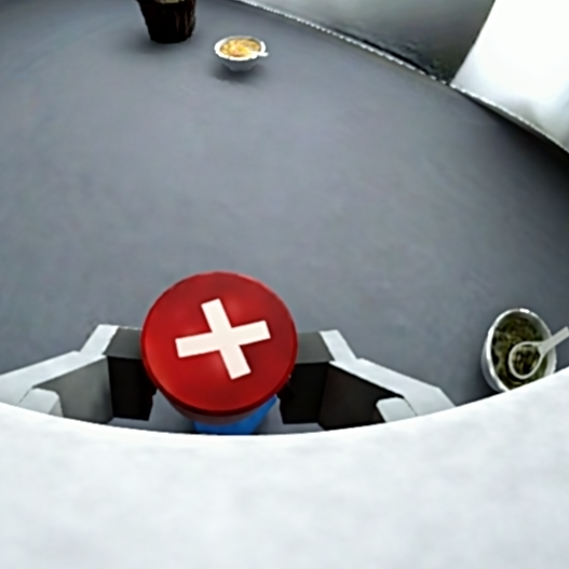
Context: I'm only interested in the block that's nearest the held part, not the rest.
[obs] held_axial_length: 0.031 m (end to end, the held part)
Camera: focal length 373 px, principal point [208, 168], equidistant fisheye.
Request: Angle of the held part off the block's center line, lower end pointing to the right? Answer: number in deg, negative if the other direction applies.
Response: -4
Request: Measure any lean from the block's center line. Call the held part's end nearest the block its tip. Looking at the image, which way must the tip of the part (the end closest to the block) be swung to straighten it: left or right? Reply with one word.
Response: right
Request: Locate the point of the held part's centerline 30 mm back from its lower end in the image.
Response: [219, 339]
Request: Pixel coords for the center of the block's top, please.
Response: [228, 394]
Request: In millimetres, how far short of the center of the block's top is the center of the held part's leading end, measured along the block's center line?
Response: Unclear when looking along the axis: probably 26 to 40 mm. A look from the side would settle it.
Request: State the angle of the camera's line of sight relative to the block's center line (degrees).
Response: 8 degrees
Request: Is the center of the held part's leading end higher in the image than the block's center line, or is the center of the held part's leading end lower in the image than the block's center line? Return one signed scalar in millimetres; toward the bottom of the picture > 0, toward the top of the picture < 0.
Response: -3
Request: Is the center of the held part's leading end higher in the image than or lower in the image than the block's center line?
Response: higher
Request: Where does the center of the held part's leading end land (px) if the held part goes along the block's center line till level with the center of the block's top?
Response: [221, 387]
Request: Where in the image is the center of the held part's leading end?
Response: [217, 370]
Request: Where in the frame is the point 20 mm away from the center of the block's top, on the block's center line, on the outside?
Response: [226, 385]
